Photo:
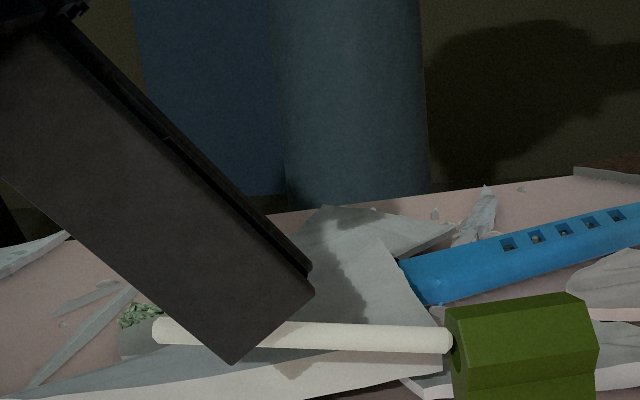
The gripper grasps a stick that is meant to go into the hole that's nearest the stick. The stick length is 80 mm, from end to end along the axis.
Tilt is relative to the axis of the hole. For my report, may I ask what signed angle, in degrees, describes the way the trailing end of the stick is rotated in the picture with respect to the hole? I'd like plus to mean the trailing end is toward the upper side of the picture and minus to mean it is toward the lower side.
+10°
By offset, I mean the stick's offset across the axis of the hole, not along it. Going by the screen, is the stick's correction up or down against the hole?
The correction is down on the screen.
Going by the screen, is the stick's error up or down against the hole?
The error is up on the screen.
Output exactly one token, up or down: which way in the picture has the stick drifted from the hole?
up
